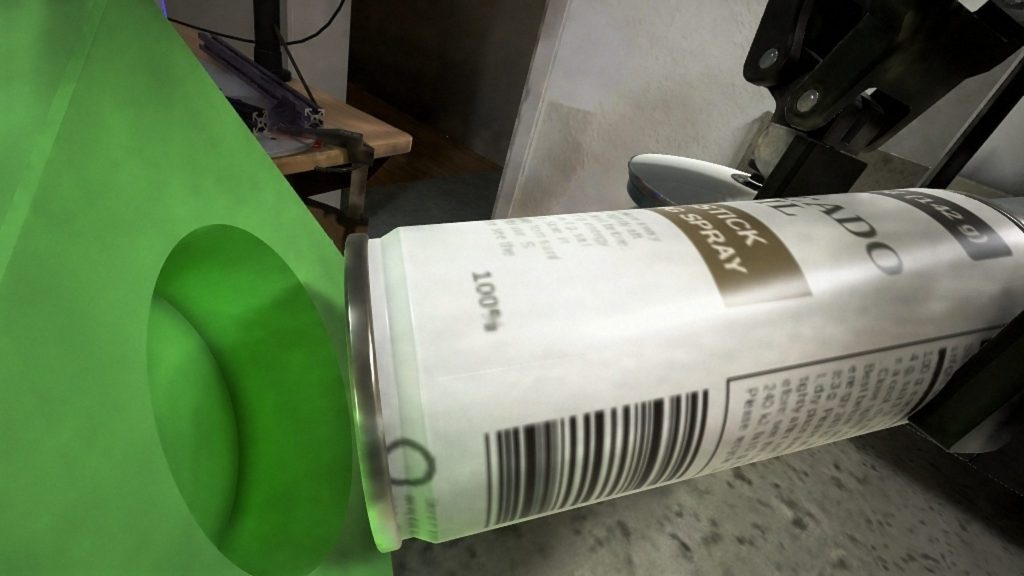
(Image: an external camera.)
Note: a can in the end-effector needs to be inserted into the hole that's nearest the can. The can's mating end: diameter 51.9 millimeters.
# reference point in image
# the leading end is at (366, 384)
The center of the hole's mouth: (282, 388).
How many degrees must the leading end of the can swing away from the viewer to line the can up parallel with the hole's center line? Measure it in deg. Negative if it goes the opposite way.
+12
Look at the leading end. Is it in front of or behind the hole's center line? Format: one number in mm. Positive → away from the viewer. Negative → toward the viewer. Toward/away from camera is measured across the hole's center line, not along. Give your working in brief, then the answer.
Leading end at (366, 384), hole at (282, 388)
Gap along the axis ≈ 11.1 mm
Pushed straight in, it lands at (302, 404)
Its miss has a component of 15.2 px away from the viewer
Scale that way ≈ 2.9 px/mm
Offset = 15.2 / 2.9 = 5.2 mm
Answer: +5.2
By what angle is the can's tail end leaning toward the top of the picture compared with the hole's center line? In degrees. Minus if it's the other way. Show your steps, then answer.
Leading end at (366, 384)
50 mm back along its center line: (629, 342)
If it were straight, that would be at (643, 299)
The difference has a component of 40.6 px toward the bottom of the picture
At about 5.39 px/mm, that's 40.6 / 5.39 = 7.5 mm
Its tail end leans asin(7.5 / 50) = 9° that way, so its leading end points toward the top of the picture
Answer: -9
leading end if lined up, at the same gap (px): (351, 367)
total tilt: 15°
